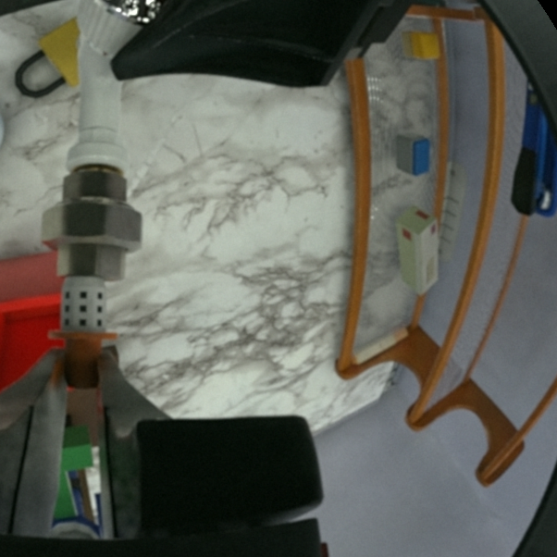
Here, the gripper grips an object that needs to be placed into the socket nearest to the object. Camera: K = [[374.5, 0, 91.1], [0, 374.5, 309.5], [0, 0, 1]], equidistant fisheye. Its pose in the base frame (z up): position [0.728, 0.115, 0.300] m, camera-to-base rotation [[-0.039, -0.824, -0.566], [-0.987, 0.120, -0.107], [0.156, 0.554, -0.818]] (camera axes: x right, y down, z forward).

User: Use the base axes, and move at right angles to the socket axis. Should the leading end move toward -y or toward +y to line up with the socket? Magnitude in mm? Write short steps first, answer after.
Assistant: Move to the right ≈ 2.6 mm, along [-0.08, -0.98, 0.17]
Move further from the camera ≈ 6.7 mm, along [-0.56, -0.10, -0.82]
y: 2.6 × -0.98 + 6.7 × -0.1 = -3.2 mm
Final answer: 3.2 mm -y
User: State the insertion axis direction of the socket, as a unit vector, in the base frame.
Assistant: [0.83, -0.16, -0.54]
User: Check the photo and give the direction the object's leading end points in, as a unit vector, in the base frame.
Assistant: [0.80, -0.15, -0.59]
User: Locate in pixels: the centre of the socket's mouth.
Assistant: [91, 279]
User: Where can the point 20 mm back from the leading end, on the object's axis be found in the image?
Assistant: [83, 330]
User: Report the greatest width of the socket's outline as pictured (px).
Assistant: 47
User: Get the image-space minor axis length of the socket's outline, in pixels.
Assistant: 3
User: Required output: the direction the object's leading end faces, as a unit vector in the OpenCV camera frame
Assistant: [0.02, -1.00, 0.05]
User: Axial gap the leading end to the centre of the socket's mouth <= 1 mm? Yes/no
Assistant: Yes
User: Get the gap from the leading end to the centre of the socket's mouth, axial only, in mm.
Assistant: 0.4
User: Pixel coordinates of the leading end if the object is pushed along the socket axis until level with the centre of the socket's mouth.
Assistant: [84, 277]
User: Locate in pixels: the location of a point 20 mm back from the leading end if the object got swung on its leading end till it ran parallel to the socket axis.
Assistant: [82, 330]
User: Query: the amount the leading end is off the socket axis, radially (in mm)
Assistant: 7.2
